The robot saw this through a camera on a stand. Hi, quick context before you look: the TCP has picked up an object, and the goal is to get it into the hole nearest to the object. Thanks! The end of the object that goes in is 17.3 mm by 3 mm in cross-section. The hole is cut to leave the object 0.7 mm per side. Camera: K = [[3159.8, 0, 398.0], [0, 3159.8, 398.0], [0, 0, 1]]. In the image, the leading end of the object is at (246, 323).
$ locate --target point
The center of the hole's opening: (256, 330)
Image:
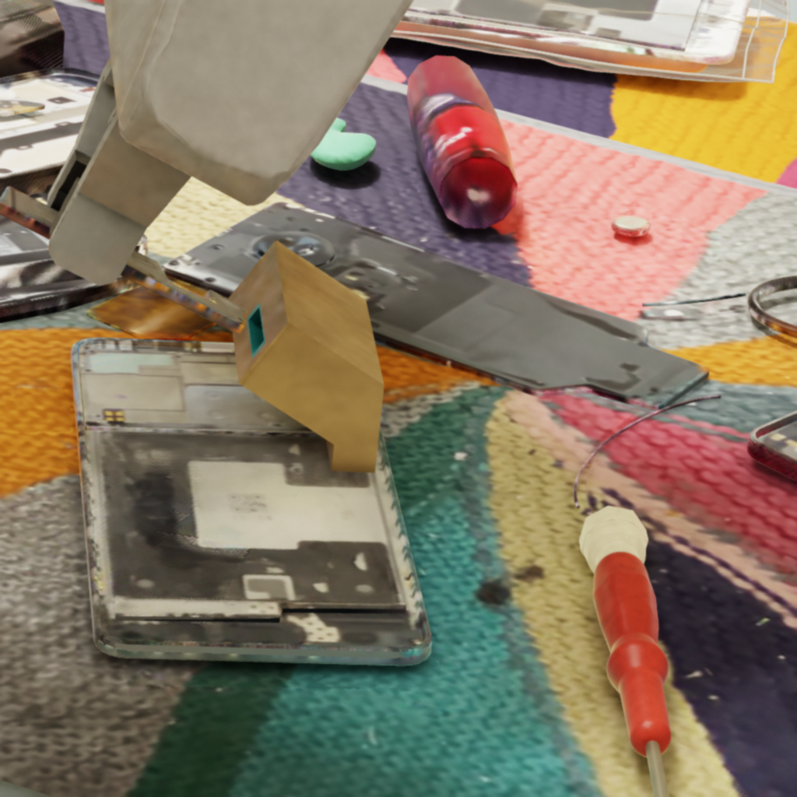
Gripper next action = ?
Tilt the object's tail end 5.9° up in the image and 7.0° towards the camera, pivoting on its leading end. Roll it 7.2° clockwise, as seen from its tail end. Move the object 5 mm away from the camera. Then push it straight in.
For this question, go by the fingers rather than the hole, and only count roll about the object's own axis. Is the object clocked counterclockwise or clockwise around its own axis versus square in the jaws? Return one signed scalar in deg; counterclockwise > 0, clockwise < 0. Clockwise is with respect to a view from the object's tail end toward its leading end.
-0.5
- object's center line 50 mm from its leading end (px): (60, 228)
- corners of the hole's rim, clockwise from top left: (259, 307), (264, 340), (252, 354), (248, 320)
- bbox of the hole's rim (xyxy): [248, 307, 264, 354]
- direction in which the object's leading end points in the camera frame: [0.86, 0.45, 0.23]
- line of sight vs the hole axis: 72.2°
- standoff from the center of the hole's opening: 4 mm
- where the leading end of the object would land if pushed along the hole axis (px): (261, 333)
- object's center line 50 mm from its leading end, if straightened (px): (75, 212)
